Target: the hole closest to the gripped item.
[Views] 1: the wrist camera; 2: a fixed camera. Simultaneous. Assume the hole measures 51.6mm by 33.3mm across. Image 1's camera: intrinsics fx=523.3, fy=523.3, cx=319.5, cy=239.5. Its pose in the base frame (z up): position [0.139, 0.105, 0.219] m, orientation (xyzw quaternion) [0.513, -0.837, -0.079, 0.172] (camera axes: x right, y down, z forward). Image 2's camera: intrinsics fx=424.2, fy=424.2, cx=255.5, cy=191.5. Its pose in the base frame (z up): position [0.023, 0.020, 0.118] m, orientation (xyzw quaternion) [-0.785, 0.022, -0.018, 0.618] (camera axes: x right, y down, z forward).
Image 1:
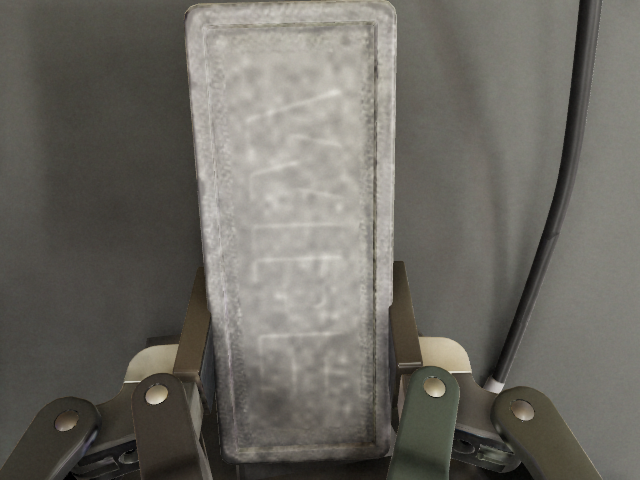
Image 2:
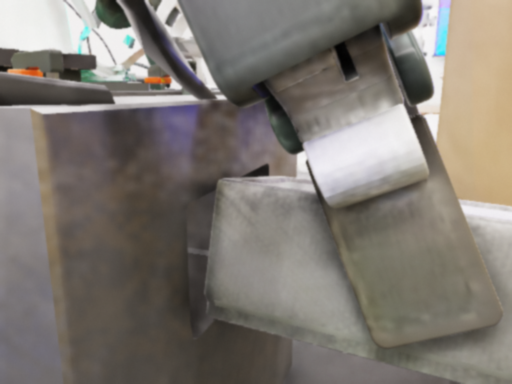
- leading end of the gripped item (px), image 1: [306, 431]
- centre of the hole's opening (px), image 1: [313, 432]
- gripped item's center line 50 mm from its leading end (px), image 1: [300, 286]
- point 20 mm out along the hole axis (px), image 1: [312, 379]
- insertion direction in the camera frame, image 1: [0.01, 0.95, 0.32]
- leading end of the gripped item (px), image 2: [245, 231]
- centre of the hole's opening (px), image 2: [236, 238]
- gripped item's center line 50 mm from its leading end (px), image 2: [443, 268]
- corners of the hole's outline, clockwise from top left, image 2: [185, 201], [268, 162], [268, 261], [191, 345]
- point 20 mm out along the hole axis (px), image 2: [309, 248]
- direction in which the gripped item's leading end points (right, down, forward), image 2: [-0.93, -0.14, 0.33]
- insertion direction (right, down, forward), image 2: [-0.93, -0.09, 0.35]
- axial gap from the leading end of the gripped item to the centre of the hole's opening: 0.0014 m
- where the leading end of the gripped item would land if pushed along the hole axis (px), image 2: [240, 231]
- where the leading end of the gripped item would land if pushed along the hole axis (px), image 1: [306, 435]
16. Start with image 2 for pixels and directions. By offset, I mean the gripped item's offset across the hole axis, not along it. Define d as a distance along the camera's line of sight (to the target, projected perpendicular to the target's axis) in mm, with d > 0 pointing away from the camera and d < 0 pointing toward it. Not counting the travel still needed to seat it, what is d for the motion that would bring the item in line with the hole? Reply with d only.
-2.0
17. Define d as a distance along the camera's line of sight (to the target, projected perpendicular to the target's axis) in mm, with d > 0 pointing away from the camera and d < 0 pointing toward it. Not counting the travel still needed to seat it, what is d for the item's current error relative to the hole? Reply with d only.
2.0
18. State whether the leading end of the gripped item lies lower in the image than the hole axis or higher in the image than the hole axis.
higher
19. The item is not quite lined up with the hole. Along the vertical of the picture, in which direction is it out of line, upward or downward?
Upward
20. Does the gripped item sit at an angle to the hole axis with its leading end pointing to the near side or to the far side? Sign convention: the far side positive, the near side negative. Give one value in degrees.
-1
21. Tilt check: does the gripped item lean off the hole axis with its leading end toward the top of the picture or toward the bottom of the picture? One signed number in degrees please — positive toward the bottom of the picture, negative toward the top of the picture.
-3
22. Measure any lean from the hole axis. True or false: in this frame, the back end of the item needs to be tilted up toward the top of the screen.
True
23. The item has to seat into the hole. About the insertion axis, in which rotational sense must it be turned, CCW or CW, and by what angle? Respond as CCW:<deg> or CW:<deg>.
CCW:11
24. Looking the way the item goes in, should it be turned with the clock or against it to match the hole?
Against it
